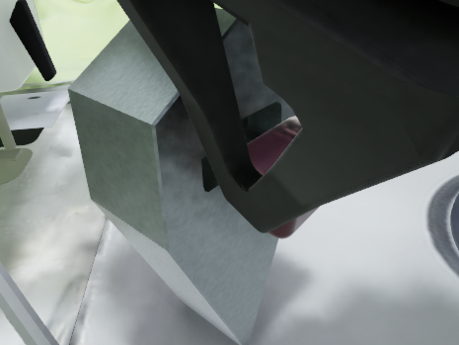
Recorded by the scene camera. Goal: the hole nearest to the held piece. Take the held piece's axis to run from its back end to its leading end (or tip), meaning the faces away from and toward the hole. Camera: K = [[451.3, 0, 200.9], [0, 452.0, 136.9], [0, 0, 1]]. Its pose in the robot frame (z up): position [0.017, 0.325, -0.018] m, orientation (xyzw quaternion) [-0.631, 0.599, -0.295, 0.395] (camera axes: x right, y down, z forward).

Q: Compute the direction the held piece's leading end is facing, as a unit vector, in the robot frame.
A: [0.59, 0.79, 0.16]

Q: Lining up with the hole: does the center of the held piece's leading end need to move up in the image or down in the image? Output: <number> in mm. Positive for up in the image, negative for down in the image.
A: 1

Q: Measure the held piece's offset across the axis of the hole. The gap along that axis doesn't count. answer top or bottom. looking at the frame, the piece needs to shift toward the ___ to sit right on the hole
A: top

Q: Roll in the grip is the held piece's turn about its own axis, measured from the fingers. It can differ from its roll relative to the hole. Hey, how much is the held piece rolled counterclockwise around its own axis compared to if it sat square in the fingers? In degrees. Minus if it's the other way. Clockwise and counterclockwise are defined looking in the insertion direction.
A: -9

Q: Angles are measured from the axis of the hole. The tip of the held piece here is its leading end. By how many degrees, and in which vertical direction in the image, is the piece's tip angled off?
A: 7° up

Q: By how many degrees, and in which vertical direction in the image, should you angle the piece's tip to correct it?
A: 7° down

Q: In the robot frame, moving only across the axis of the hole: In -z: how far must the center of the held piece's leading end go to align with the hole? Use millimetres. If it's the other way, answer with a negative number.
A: -2

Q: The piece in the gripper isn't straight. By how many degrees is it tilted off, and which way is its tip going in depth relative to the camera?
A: 7°, tip toward the camera

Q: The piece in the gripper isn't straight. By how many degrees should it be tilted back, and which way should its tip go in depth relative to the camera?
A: 7°, tip away from the camera

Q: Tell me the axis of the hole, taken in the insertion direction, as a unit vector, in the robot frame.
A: [0.61, 0.79, 0.00]

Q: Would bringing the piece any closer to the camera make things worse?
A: No

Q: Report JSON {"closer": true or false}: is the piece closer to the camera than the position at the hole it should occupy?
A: {"closer": false}

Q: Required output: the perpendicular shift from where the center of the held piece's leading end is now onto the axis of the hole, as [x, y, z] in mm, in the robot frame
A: [-0.9, 0.7, 1.9]
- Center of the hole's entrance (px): (245, 142)
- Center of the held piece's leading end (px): (258, 151)
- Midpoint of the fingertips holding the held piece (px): (291, 172)
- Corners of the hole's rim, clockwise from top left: (200, 140), (282, 96), (280, 144), (203, 195)
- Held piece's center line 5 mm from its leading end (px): (273, 159)
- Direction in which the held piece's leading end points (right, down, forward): [-0.73, -0.43, 0.53]
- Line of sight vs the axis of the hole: 56°
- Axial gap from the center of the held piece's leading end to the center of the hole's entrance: 4 mm
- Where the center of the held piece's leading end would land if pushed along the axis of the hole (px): (247, 146)
